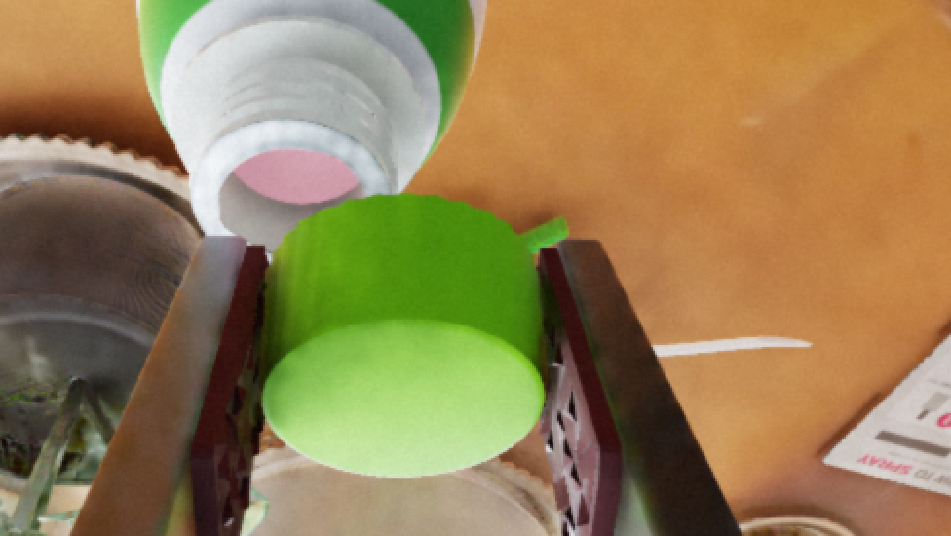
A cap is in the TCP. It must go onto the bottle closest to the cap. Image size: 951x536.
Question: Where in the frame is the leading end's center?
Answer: [402, 288]
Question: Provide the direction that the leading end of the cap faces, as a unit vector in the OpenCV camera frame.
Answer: [-0.04, -0.75, 0.66]
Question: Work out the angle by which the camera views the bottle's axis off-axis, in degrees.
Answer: 39°
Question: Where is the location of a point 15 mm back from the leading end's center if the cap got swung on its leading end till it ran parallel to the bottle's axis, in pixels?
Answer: [403, 387]
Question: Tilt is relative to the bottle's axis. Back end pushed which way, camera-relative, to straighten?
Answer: Toward the camera.
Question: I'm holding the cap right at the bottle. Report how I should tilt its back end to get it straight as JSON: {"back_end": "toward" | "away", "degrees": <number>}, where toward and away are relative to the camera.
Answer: {"back_end": "toward", "degrees": 6}
